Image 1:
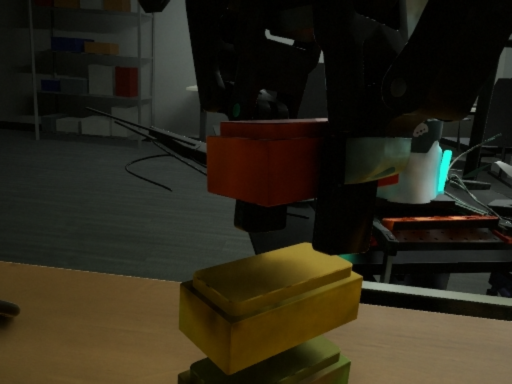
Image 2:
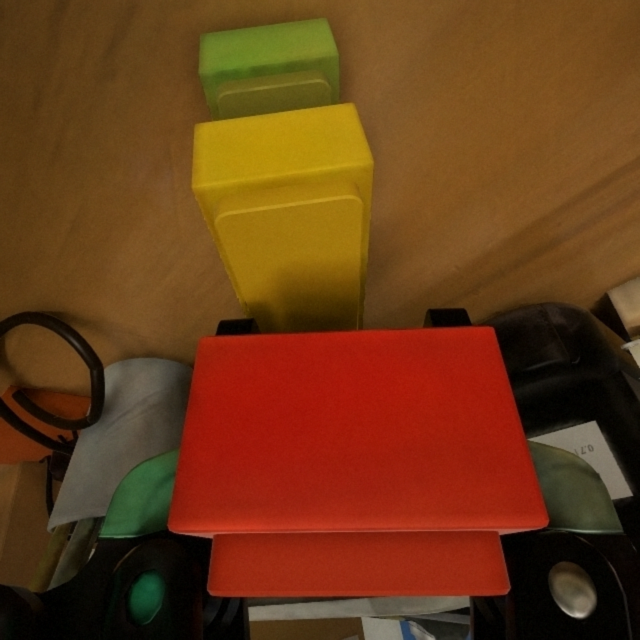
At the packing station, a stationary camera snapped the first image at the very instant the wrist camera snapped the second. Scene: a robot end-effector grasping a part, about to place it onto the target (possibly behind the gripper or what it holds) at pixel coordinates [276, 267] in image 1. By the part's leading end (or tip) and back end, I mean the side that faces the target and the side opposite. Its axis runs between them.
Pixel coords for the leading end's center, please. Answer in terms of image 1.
[307, 187]
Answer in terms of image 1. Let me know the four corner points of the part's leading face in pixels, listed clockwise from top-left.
[206, 192], [334, 174], [399, 183], [267, 207]
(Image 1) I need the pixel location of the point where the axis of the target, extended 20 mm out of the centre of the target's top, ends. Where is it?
[280, 216]
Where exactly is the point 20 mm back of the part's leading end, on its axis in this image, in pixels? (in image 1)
[307, 130]
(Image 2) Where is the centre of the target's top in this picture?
[303, 300]
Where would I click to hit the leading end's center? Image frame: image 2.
[345, 418]
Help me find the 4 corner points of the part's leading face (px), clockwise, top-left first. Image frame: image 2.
[197, 334], [494, 323], [411, 456], [281, 459]
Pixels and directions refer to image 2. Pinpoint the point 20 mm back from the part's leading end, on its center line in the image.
[350, 550]
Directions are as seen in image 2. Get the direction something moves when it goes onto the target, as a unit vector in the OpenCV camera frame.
[-0.13, -0.84, 0.52]
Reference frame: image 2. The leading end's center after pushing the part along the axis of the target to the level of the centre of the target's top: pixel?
[321, 279]
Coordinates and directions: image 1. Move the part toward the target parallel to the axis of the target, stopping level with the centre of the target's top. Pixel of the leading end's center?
[299, 268]
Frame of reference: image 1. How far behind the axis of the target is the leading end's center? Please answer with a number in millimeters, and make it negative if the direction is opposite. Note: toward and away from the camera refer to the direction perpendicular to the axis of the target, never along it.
2
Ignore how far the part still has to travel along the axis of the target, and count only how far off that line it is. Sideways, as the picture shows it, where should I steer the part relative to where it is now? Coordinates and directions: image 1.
Further left
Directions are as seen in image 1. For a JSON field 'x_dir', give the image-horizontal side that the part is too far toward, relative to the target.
right
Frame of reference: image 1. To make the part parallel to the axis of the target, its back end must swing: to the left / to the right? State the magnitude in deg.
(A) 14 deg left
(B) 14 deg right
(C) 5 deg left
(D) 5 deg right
D
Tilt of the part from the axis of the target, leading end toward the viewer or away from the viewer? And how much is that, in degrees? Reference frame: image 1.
Toward, 5 deg
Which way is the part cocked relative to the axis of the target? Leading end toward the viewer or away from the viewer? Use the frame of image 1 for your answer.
Toward
